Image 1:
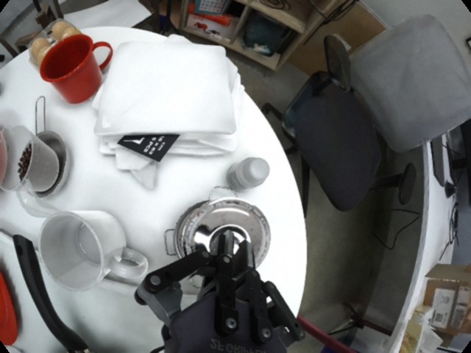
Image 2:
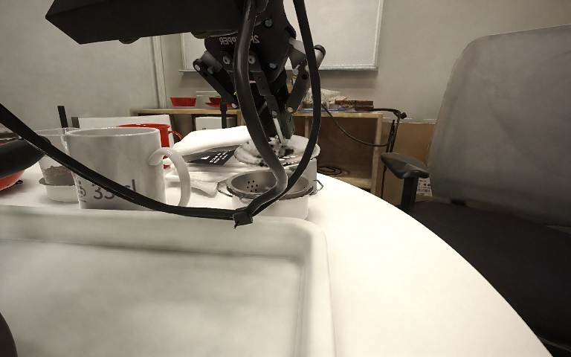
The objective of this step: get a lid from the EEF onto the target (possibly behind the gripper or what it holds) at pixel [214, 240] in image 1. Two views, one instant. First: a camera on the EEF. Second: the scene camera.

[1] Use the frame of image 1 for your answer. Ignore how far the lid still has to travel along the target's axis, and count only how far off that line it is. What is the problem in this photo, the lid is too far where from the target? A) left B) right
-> B

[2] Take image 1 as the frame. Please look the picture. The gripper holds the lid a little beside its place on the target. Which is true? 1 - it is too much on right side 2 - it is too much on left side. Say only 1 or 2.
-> 1

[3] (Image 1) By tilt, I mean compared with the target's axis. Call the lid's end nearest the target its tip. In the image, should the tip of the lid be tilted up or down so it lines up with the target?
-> down

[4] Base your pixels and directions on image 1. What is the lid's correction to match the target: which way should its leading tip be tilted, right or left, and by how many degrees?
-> Left, 4 degrees

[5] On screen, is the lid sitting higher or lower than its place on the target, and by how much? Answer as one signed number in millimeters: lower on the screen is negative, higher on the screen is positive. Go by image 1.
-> +3.2 mm

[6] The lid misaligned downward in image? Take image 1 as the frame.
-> No

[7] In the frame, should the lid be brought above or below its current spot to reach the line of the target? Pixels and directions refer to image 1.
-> Below
